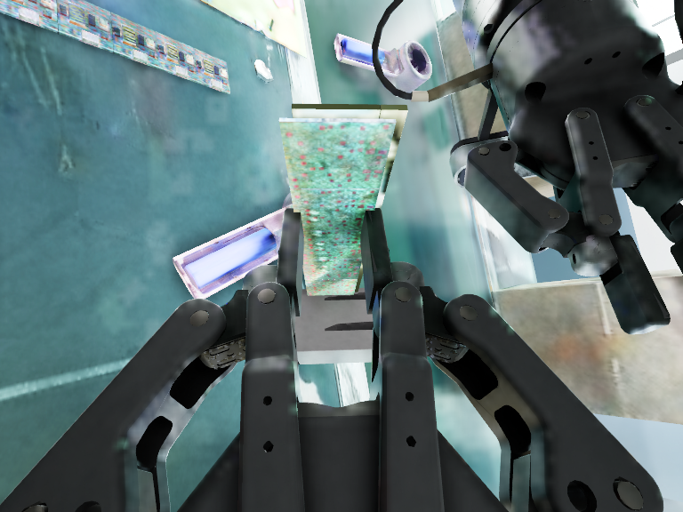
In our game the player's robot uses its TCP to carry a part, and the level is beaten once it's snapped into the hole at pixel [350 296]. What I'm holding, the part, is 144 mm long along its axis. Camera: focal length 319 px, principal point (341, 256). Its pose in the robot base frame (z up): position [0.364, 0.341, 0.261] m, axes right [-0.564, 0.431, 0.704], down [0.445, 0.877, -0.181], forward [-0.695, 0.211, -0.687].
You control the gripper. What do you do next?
Move the part 12 mm to the right and 1 mm toward the viewer. Then slide it straight in.

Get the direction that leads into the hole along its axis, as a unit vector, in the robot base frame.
[-0.40, 0.56, -0.73]

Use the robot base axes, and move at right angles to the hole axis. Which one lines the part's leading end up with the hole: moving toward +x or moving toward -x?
-x
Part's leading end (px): (332, 292)
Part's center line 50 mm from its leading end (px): (334, 261)
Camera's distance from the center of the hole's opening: 21.4 cm
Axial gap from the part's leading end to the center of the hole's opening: 0 mm
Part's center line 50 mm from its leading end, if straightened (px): (334, 259)
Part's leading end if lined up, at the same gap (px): (350, 295)
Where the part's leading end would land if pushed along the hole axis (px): (332, 292)
